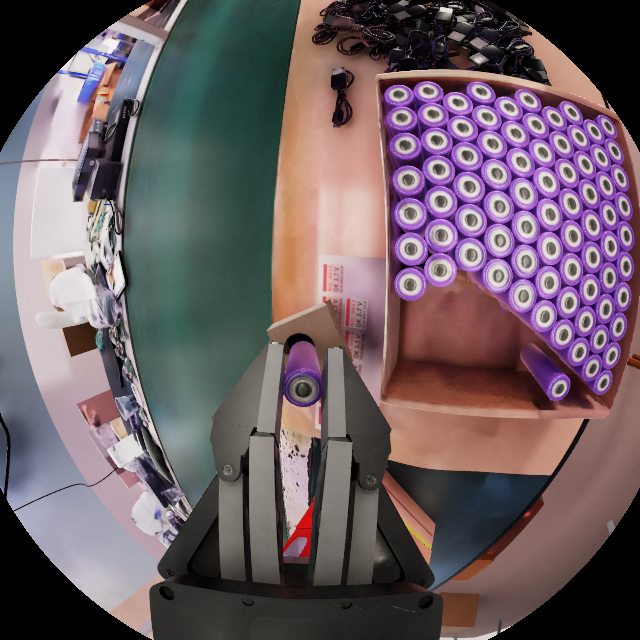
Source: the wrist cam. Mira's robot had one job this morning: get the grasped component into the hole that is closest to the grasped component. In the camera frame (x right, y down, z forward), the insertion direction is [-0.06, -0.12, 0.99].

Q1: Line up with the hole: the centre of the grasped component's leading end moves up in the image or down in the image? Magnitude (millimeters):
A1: 2 mm up
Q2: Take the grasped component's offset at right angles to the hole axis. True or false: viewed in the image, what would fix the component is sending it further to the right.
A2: False
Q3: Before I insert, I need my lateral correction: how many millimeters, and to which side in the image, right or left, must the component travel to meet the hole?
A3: 3 mm, left
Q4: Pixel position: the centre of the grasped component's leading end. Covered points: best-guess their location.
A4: [303, 353]
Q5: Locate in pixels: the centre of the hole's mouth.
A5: [299, 348]
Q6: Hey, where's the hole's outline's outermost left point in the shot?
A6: [283, 348]
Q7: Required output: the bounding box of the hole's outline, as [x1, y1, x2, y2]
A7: [283, 333, 314, 363]
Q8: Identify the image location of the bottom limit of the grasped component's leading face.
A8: [303, 366]
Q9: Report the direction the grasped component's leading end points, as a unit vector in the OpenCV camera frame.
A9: [-0.06, -0.11, 0.99]
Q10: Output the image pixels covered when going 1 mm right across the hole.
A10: 1.4
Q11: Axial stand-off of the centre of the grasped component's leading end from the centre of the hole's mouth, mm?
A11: Hard to tell from nearly end-on: roughly 3 to 22 mm. A side view would help.
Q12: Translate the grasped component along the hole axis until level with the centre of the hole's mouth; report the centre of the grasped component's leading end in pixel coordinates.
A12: [303, 351]
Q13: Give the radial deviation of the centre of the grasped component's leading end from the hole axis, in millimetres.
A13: 3
